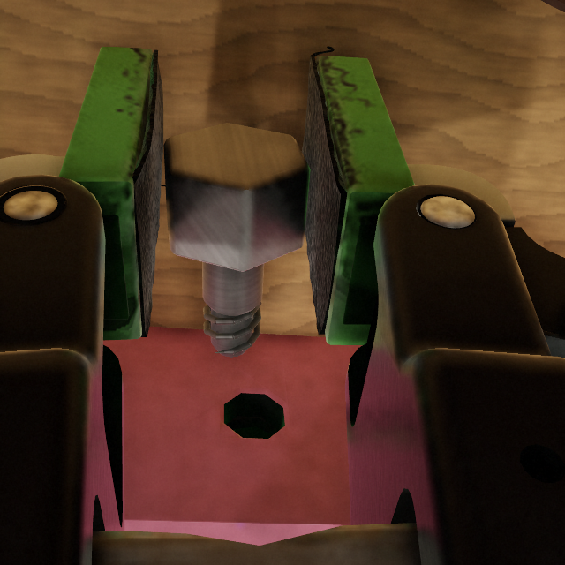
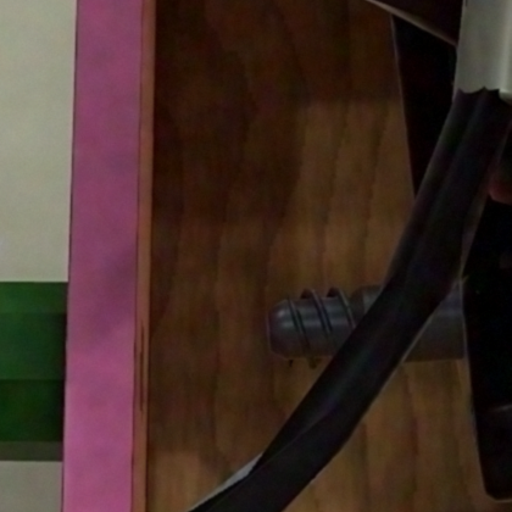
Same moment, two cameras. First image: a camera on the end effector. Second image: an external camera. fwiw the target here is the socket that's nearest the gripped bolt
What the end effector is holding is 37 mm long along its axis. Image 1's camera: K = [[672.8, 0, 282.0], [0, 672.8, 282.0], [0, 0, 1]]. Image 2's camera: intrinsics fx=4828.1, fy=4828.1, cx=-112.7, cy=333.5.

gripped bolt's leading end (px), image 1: [231, 348]
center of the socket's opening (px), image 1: [254, 412]
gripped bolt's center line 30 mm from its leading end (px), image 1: [234, 194]
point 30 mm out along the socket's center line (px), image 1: [276, 282]
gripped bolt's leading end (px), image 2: [268, 331]
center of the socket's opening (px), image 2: [142, 371]
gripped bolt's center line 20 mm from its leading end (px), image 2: [434, 320]
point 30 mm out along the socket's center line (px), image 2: [393, 372]
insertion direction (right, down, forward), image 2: [-1.00, -0.01, 0.08]
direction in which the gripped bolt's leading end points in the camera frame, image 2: [-1.00, 0.06, 0.03]
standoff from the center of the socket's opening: 15.1 mm
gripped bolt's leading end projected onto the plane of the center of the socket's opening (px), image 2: [143, 330]
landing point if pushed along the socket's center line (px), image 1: [223, 409]
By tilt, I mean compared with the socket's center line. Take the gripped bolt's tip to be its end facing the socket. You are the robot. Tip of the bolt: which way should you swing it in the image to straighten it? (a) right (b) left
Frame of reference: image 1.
b
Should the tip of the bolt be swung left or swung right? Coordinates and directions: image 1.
It should be swung left.
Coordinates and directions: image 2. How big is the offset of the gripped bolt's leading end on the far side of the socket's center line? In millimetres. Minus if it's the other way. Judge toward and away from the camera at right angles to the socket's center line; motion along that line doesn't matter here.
3.3
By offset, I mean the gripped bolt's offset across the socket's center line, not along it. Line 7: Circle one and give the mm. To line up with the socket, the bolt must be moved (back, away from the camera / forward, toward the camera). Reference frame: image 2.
Forward, toward the camera, 3.3 mm
